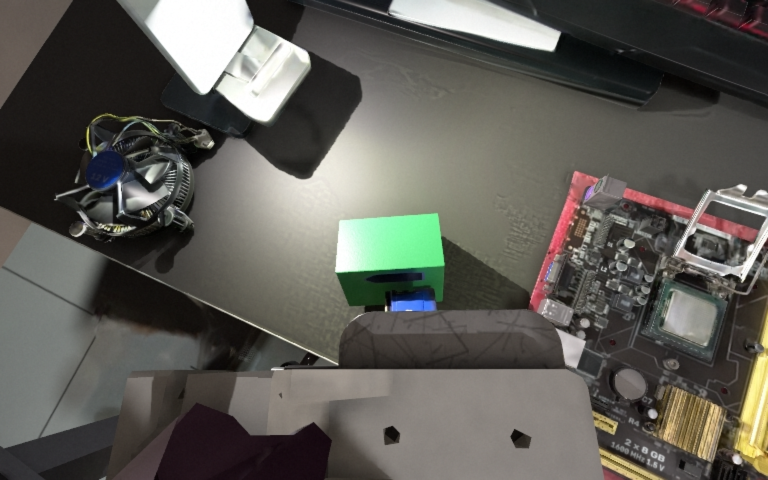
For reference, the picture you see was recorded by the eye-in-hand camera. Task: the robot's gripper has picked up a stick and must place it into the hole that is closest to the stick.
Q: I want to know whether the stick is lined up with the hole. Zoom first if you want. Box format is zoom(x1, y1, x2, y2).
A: zoom(330, 210, 500, 380)
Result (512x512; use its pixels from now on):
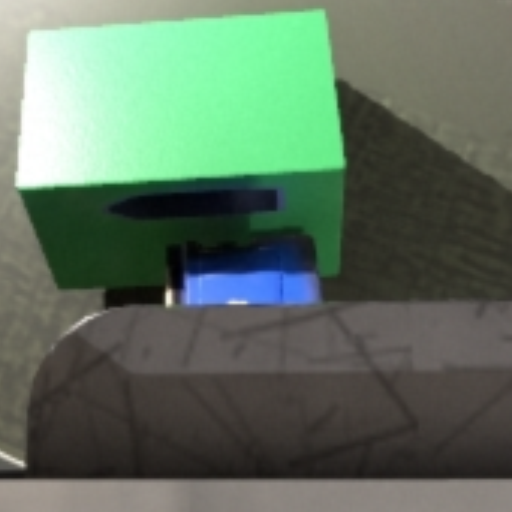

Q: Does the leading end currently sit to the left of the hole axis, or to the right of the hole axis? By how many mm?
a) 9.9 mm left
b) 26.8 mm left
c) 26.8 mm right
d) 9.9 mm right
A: d

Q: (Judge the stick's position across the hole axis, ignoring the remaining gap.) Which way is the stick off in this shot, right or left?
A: It's off to the right.

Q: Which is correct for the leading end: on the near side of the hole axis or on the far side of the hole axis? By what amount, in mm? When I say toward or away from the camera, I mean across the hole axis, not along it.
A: 12.6 mm to the far side

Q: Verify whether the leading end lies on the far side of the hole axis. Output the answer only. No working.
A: yes

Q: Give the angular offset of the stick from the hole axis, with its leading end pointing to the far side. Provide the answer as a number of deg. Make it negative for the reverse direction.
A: 14

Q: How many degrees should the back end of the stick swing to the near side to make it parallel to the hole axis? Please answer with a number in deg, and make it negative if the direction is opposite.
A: -14
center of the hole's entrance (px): (192, 204)
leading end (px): (239, 243)
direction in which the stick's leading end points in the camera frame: [0.01, -0.63, 0.78]
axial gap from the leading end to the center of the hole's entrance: 3.1 mm
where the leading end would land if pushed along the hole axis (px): (238, 231)
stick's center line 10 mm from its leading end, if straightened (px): (241, 283)
